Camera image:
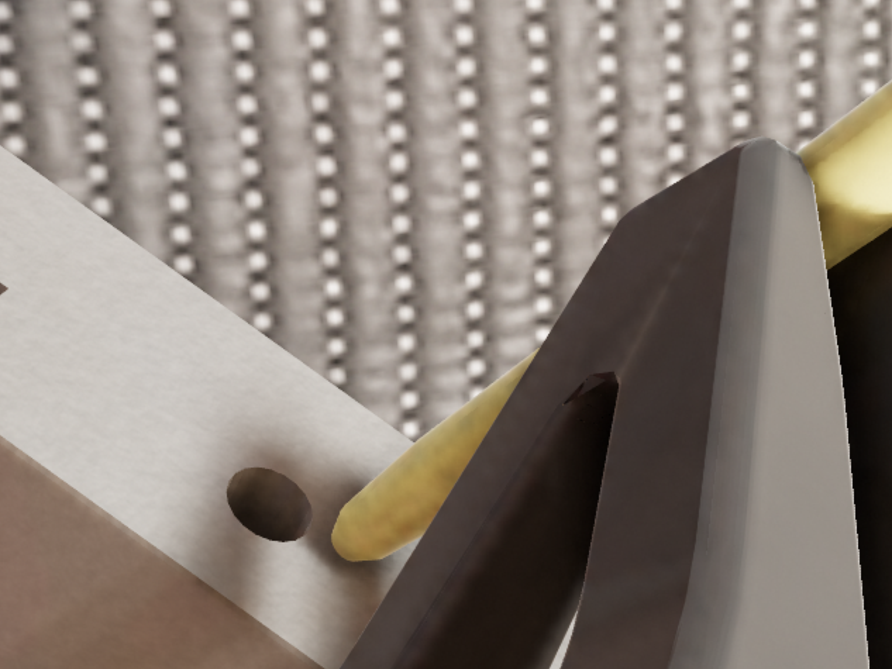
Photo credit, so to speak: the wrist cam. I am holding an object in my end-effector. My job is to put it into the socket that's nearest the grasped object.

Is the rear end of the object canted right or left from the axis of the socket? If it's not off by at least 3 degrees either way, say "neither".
right

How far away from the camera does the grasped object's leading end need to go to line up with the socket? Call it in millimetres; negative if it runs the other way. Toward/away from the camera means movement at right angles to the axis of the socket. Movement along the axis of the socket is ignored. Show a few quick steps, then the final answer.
Leading end at (347, 543), socket at (269, 504)
Gap along the axis ≈ 1.6 mm
Pushed straight in, it lands at (341, 554)
Its miss has a component of 11.9 px towards the camera
Scale that way ≈ 10.26 px/mm
Offset = 11.9 / 10.26 = 1.2 mm
Final answer: 1.2

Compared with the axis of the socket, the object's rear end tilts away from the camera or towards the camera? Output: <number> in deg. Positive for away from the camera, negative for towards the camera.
-7

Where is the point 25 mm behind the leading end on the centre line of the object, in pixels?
(512, 425)

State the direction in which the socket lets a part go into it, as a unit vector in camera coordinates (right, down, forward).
[-0.44, 0.62, 0.65]
